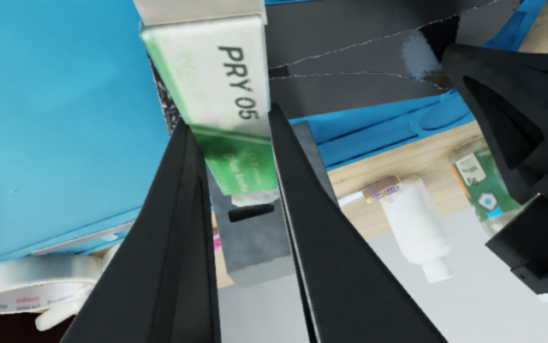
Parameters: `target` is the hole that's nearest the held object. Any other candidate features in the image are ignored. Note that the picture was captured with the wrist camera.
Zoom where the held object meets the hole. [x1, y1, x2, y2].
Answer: [160, 100, 350, 290]
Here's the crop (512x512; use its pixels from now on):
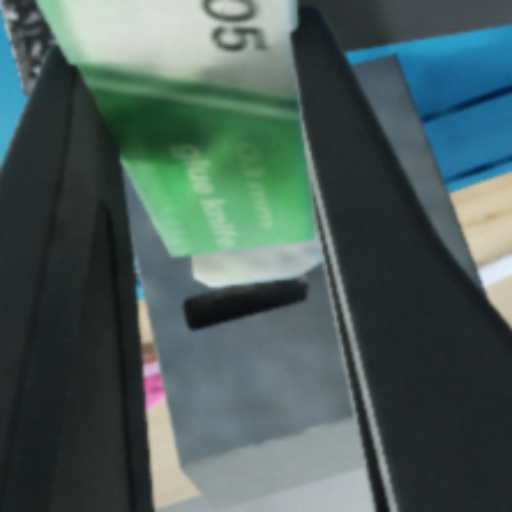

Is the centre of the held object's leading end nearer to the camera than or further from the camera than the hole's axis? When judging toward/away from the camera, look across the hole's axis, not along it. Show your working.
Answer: Leading end at [257, 282], hole at [247, 299]
Gap along the axis ≈ 23.6 mm
Pushed straight in, it lands at [268, 327]
Its miss has a component of 33.4 px nearer to the camera
Scale that way ≈ 5.18 px/mm
Offset = 33.4 / 5.18 = 6.4 mm
=> nearer

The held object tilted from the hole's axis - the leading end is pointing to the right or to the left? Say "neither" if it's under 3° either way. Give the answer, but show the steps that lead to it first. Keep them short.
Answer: Leading end at [257, 282]
50 mm back along its center line: [219, 129]
If it were straight, that would be at [221, 127]
The difference has a component of 2.5 px to the left
At about 8.75 px/mm, that's 2.5 / 8.75 = 0.3 mm
Its back end leans asin(0.3 / 50) = 0° that way
=> neither

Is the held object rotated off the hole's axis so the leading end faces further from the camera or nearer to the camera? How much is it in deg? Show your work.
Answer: If it were straight, the held object would be seen about 21° from end-on
It's seen about 21° from end-on
Its back end leans 21 - 21 = 0°
=> 0°

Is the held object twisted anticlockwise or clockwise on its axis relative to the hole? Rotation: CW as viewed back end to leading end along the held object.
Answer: clockwise
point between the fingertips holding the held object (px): [193, 54]
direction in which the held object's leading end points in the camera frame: [0.04, 0.43, 0.90]
